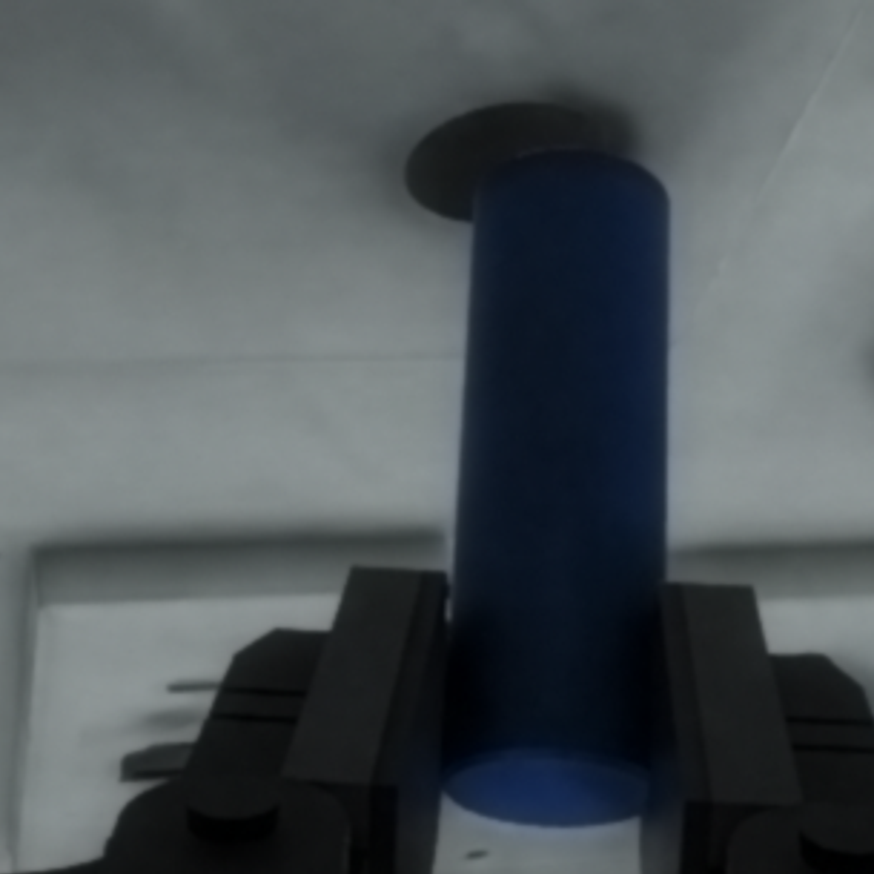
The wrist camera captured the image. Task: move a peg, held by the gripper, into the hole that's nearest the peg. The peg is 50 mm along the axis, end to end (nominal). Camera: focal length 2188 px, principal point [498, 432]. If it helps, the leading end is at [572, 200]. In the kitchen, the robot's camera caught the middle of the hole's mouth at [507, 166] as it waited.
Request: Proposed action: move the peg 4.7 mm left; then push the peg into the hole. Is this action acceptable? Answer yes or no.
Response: No. Tilt the peg's rear end 11° right, pivoting on its leading end. Then make that move, and guide it straight in.
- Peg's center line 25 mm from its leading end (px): [560, 474]
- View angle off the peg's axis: 56°
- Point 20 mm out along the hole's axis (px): [544, 377]
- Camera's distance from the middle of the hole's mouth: 18.1 cm
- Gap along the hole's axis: 4.1 mm
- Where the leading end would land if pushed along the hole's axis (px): [564, 158]
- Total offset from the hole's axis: 4.7 mm
